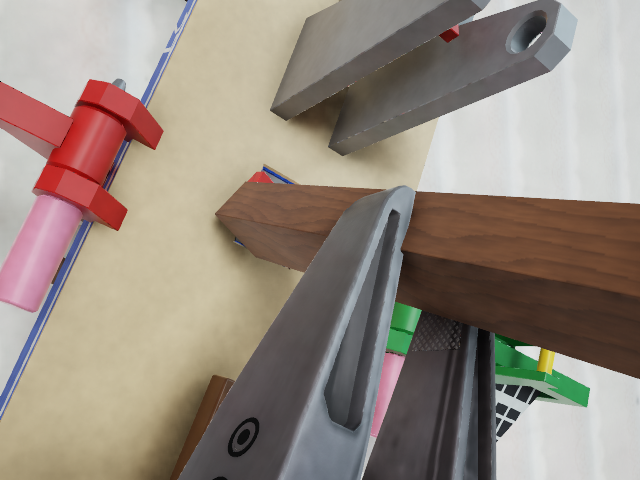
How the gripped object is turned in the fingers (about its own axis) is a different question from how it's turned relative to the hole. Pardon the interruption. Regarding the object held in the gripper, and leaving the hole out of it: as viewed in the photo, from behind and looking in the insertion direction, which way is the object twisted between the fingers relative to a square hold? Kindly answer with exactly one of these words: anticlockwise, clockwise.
clockwise
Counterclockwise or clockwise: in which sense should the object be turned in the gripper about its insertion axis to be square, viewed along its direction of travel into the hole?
Counterclockwise
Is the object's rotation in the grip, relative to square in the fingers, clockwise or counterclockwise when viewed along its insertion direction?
Clockwise
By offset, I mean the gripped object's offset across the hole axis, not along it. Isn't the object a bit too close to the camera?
Yes
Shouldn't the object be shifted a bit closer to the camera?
No
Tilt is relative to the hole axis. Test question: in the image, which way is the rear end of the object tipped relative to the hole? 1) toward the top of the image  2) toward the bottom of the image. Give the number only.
2
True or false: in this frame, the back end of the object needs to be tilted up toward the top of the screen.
True
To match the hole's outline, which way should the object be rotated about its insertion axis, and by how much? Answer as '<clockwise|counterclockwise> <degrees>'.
counterclockwise 19
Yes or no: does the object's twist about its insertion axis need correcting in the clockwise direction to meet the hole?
No
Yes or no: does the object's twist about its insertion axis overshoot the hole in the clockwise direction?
Yes
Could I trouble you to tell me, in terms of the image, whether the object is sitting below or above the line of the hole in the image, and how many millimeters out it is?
Above, 3.3 mm
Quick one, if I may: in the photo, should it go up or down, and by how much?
Down, 3.3 mm
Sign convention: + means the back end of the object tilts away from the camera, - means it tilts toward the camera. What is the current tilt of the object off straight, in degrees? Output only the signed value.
-5
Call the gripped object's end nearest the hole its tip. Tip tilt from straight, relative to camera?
5° away from the camera.
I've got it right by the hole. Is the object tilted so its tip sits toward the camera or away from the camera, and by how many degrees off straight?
Tip away from the camera, 5°
